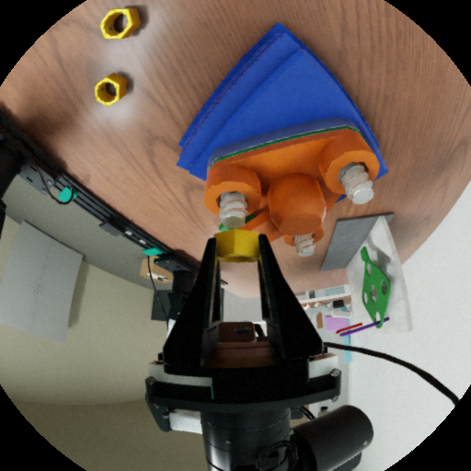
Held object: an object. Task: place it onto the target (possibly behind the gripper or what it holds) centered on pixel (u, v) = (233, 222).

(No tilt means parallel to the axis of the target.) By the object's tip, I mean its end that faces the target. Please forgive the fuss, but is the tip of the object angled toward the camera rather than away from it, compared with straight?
Yes
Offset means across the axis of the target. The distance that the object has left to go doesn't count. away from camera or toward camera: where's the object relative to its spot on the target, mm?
away from camera, 3.8 mm
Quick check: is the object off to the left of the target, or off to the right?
It's off to the right.
